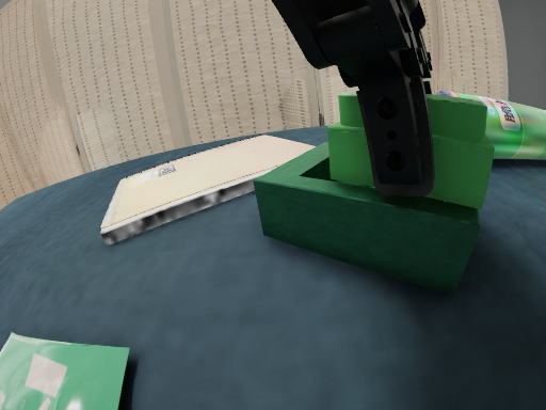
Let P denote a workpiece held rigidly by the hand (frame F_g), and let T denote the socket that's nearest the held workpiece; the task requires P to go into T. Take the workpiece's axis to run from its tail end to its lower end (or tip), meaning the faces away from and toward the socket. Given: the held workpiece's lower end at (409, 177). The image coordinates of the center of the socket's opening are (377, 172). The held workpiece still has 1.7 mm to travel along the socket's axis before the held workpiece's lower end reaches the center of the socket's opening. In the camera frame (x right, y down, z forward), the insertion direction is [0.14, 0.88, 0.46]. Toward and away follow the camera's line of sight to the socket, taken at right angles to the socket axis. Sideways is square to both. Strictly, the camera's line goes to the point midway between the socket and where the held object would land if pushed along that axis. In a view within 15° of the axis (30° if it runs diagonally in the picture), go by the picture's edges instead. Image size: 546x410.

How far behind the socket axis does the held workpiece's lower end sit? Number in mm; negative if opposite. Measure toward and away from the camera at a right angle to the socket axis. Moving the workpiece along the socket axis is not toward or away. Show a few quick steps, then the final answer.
Lower end at (409, 177), socket at (377, 172)
Gap along the axis ≈ 1.7 mm
Pushed straight in, it lands at (409, 180)
Its miss has a component of 5.3 px toward the viewer
Scale that way ≈ 0.81 px/mm
Offset = 5.3 / 0.81 = 6.5 mm
Answer: -6.5

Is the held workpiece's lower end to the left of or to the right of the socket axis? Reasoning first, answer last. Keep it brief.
Lower end at (409, 177), socket at (377, 172)
Gap along the axis ≈ 1.7 mm
Pushed straight in, it lands at (409, 180)
Its miss has a component of 32.0 px to the right
Scale that way ≈ 2.14 px/mm
Offset = 32.0 / 2.14 = 15.0 mm
Answer: right

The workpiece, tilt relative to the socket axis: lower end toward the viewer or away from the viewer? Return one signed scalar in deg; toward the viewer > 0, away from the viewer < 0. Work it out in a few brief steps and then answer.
Lower end at (409, 177)
10 mm back along its center line: (411, 155)
If it were straight, that would be at (411, 154)
The difference has a component of 0.1 px toward the viewer
At about 0.69 px/mm, that's 0.1 / 0.69 = 0.1 mm
Its tail end leans asin(0.1 / 10) = 1° that way, so its lower end points away from the viewer
Answer: -1
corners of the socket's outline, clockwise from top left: (298, 176), (330, 155), (447, 171), (447, 202)
